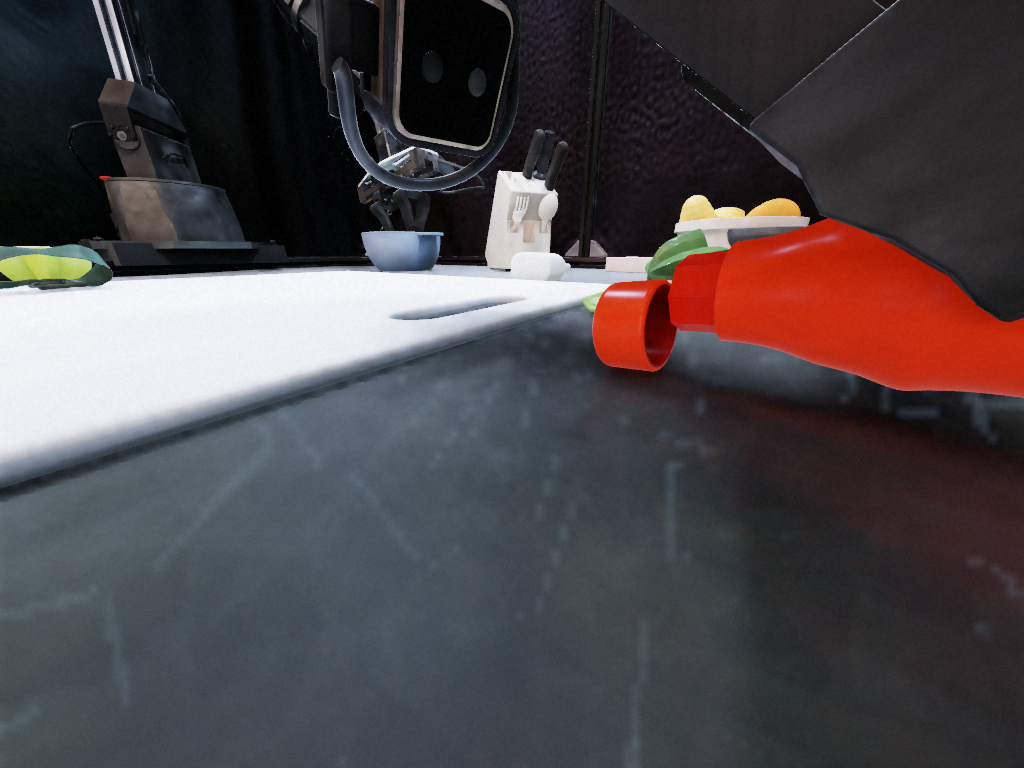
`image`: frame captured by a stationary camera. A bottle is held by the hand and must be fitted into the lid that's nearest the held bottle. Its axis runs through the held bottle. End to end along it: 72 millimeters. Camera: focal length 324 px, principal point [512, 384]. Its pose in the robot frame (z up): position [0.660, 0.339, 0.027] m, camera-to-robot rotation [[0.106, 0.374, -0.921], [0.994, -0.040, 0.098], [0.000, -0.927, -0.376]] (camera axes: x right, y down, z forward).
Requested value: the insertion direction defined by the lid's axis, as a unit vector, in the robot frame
[-0.77, -0.62, -0.12]
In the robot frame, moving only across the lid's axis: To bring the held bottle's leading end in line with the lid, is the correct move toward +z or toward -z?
-z
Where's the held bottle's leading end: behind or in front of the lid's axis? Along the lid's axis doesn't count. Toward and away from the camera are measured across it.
Behind
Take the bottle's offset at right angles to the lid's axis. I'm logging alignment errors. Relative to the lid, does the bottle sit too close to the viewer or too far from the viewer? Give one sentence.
It sits too far from the viewer.
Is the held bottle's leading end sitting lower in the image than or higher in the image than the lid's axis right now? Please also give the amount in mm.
Higher, 7.0 mm
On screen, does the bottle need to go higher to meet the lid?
No
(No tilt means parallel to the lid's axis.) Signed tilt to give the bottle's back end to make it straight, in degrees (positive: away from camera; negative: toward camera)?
+4°
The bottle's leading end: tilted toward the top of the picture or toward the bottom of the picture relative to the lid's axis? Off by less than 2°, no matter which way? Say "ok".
ok
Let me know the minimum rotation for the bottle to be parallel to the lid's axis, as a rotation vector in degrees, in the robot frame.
[0, -1, 4]
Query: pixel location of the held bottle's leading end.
[684, 293]
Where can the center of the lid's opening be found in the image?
[662, 326]
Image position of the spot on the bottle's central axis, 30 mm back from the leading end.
[894, 290]
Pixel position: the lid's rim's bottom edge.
[658, 365]
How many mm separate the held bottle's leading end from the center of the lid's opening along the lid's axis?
3.0 mm
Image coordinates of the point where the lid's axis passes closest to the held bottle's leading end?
[676, 327]
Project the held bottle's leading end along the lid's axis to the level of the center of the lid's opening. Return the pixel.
[670, 294]
